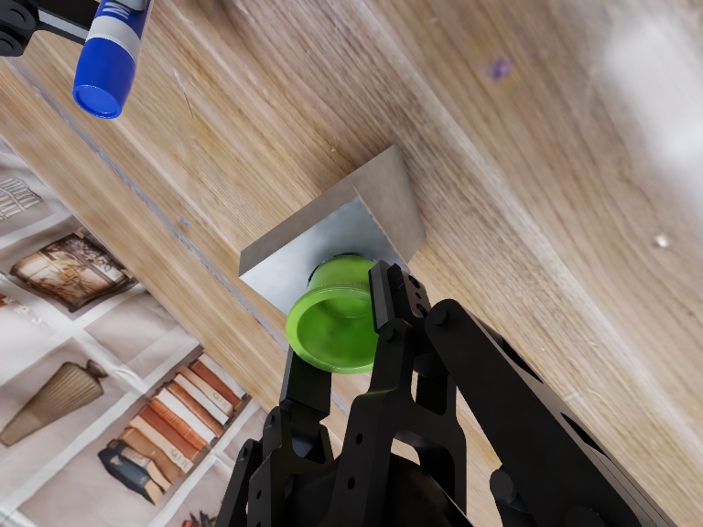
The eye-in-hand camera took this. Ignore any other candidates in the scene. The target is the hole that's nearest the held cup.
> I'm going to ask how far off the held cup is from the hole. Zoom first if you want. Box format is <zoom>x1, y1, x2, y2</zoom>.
<zoom>280, 220, 430, 370</zoom>
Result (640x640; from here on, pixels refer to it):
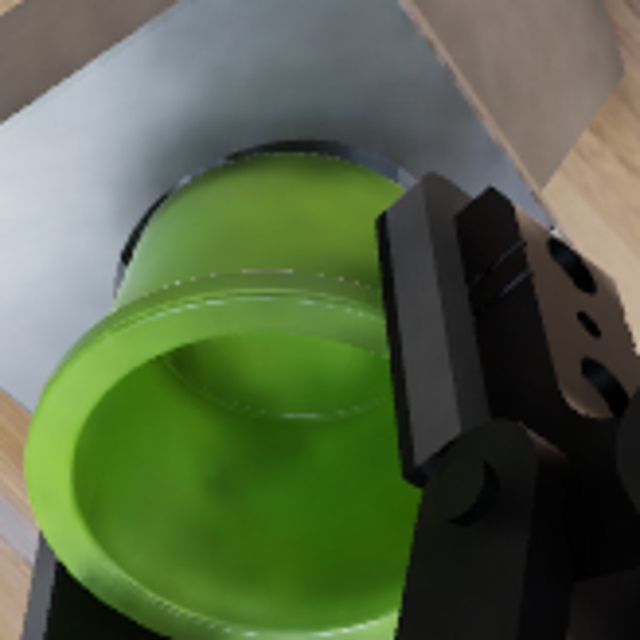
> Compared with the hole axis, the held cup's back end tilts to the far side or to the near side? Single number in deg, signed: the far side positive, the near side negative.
-8
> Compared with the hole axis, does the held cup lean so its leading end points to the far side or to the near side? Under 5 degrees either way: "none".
Far side
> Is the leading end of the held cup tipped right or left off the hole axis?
Right
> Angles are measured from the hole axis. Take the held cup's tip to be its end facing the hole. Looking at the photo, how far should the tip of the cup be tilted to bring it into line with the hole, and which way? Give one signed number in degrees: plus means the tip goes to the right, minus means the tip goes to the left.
-14°
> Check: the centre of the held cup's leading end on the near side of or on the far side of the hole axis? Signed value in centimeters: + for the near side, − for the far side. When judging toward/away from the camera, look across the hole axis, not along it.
0.6
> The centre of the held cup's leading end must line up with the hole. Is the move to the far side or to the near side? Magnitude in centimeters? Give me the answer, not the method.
0.6 cm to the far side
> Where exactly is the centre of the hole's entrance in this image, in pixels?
[281, 279]
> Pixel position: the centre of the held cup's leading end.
[295, 289]
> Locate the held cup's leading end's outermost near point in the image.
[255, 151]
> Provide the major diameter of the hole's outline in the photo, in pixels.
336
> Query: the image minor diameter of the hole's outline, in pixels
250
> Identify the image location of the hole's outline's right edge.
[440, 225]
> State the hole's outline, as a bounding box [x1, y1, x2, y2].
[114, 140, 442, 400]
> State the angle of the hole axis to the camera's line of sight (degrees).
42
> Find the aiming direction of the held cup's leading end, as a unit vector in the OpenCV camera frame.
[0.05, -0.54, 0.84]
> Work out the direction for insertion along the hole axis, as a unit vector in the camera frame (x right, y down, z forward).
[-0.23, -0.58, 0.78]
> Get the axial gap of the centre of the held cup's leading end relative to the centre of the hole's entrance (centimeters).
0.9
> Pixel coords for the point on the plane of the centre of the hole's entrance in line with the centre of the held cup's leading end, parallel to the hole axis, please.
[279, 245]
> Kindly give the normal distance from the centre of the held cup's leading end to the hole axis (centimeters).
0.6
